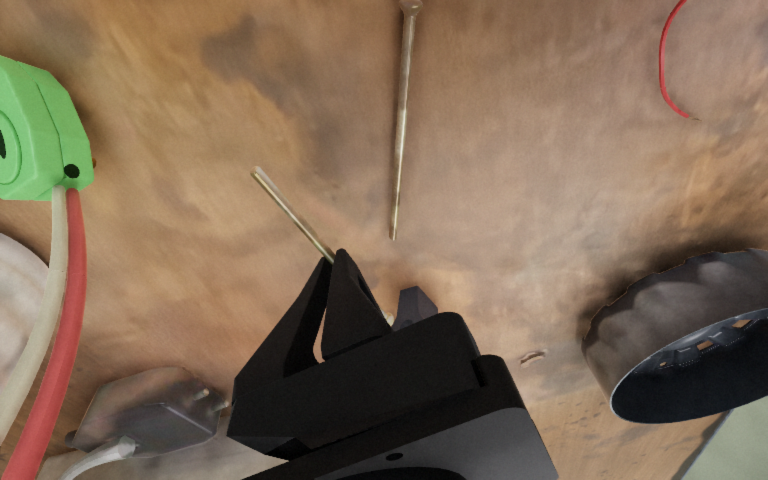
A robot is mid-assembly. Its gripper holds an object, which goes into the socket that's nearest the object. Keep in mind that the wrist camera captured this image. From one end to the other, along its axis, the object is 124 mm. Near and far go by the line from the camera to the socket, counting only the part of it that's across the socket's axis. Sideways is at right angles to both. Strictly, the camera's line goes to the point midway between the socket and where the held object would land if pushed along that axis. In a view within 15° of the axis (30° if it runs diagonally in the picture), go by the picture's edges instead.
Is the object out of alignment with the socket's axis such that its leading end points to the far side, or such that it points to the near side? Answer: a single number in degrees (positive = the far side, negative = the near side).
11

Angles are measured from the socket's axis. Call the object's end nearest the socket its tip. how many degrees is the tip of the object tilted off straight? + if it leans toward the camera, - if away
-11°

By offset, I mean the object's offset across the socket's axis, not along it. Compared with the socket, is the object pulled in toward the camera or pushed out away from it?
Pushed out

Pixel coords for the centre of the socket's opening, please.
(406, 327)

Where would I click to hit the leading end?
(387, 321)

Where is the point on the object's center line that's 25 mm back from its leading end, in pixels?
(370, 300)

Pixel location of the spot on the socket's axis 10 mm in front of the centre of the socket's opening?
(397, 319)

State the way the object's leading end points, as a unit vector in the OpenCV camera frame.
[0.38, 0.57, 0.73]

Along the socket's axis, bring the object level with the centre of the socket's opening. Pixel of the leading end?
(397, 329)
